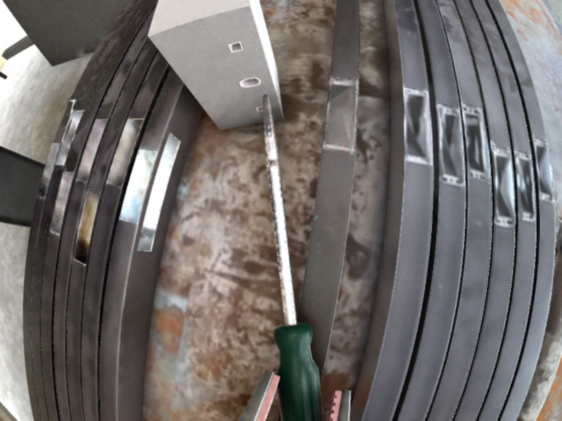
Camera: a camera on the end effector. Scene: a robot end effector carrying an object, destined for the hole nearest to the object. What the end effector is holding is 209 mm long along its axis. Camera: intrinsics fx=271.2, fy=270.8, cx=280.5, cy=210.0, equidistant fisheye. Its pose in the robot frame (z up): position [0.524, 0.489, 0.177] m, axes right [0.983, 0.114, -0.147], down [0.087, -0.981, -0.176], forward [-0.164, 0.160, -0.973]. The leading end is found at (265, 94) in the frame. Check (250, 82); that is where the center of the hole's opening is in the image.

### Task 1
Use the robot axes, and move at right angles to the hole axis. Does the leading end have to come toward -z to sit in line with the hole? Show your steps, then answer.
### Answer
Move to the right ≈ -8.3 mm, along [0.96, 0.21, -0.17]
Move away from the viewer ≈ -2.2 mm, along [-0.17, -0.04, -0.98]
z: -8.3 × -0.17 + -2.2 × -0.98 = 3.6 mm
So: No
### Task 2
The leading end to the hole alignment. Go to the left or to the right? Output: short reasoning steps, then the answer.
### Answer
Leading end at (265, 94), hole at (250, 82)
Gap along the axis ≈ 8.5 mm
Pushed straight in, it lands at (264, 83)
Its miss has a component of 14.0 px to the right
Scale that way ≈ 1.69 px/mm
Offset = 14.0 / 1.69 = 8.3 mm
So: Left
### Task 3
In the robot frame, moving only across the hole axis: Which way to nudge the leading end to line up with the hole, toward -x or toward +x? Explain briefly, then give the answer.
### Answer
Move to the right ≈ -8.3 mm, along [0.96, 0.21, -0.17]
Move away from the viewer ≈ -2.2 mm, along [-0.17, -0.04, -0.98]
x: -8.3 × 0.96 + -2.2 × -0.17 = -7.6 mm
So: -x
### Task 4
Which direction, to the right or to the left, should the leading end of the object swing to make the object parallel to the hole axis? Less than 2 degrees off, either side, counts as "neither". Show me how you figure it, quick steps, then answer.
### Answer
Leading end at (265, 94)
50 mm back along its center line: (274, 173)
If it were straight, that would be at (273, 174)
The difference has a component of 1.0 px to the right
At about 1.96 px/mm, that's 1.0 / 1.96 = 0.5 mm
Its rear end leans asin(0.5 / 50) = 1° that way, so its leading end points to the left
So: neither
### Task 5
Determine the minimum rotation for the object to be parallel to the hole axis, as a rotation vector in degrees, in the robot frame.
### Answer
[2, 0, -1]
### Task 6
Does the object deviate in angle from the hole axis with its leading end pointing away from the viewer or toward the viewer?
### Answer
Away
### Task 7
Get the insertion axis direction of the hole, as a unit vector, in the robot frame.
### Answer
[-0.21, 0.98, 0.00]
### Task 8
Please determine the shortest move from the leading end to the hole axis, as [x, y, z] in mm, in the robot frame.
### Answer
[-7.6, -1.7, 3.6]
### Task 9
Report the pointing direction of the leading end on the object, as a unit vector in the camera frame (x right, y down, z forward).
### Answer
[-0.11, -0.97, 0.22]
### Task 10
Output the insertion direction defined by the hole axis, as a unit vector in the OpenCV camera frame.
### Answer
[-0.10, -0.98, 0.19]
